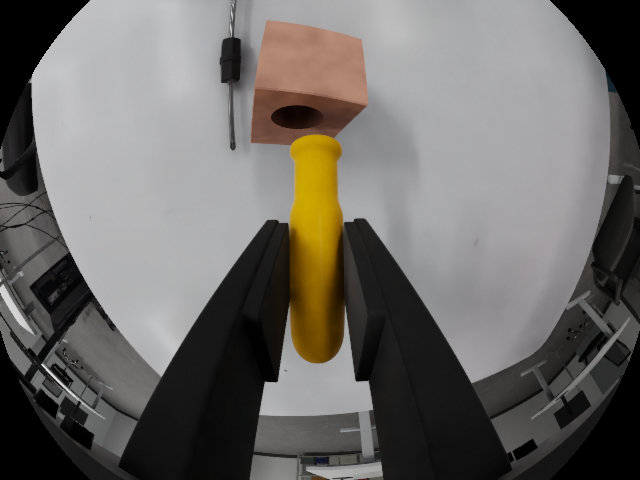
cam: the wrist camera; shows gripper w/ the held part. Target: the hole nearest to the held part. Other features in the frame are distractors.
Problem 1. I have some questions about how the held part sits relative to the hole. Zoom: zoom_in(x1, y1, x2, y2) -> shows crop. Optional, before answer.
zoom_in(160, 10, 490, 340)
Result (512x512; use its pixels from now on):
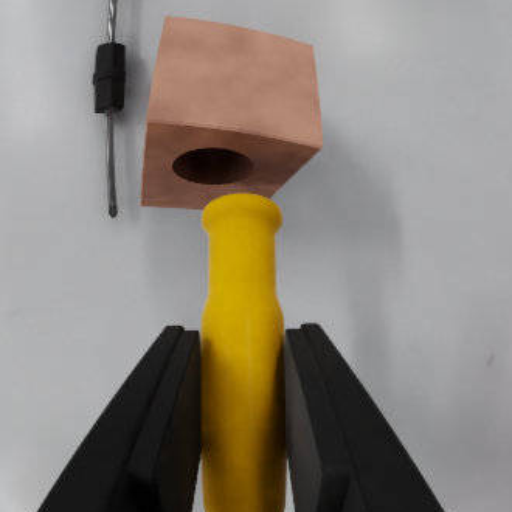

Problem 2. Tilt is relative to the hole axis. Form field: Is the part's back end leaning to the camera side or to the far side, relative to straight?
The back end leans 10° to the camera side.

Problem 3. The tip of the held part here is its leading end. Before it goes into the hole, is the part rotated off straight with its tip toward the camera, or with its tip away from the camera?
It's rotated with its tip away from the camera.

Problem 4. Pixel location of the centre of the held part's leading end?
(242, 212)

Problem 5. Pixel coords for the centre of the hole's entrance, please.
(213, 168)

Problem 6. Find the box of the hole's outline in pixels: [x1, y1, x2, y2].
[172, 147, 254, 184]

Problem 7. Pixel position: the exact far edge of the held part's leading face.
(240, 230)

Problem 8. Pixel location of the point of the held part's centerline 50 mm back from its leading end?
(243, 427)

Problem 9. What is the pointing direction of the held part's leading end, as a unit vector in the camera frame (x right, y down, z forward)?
[-0.01, -0.99, 0.13]

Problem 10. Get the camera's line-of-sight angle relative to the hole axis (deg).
62°

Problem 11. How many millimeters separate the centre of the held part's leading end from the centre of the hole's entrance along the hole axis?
12.4 mm

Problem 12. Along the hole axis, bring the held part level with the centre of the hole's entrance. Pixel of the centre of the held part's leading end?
(242, 167)

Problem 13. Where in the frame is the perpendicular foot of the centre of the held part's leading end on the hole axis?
(211, 212)
